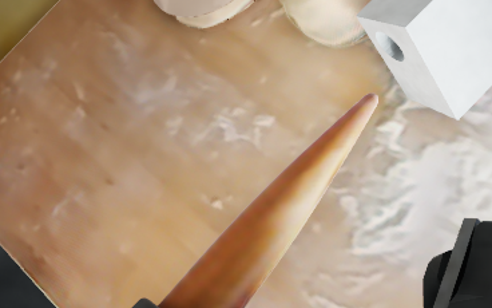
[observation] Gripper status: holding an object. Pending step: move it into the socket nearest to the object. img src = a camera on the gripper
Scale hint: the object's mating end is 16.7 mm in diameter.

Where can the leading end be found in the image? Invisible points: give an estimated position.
[375, 95]
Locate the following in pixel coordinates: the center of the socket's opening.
[389, 46]
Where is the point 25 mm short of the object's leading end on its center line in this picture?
[341, 136]
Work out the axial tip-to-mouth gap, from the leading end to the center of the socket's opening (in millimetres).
20
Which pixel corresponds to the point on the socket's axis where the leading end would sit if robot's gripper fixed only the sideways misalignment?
[359, 77]
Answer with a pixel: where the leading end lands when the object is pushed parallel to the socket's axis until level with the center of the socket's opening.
[404, 65]
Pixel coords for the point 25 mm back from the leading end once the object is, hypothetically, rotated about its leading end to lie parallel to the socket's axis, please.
[335, 134]
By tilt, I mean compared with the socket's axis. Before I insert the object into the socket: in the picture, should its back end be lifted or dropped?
Lifted
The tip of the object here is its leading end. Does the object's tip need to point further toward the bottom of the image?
Yes
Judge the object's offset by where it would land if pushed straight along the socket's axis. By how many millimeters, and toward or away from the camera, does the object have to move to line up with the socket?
3 mm toward the camera.
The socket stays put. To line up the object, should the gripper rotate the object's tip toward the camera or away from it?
Rotate the tip 10.4° toward the camera.
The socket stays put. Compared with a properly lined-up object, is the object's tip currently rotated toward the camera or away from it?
The tip is rotated 10.4° away from the camera.
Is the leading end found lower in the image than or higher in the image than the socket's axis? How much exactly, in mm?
11 mm lower
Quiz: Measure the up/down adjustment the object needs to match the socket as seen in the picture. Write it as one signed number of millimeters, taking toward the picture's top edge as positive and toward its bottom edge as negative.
+11 mm
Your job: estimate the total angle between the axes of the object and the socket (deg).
11.5
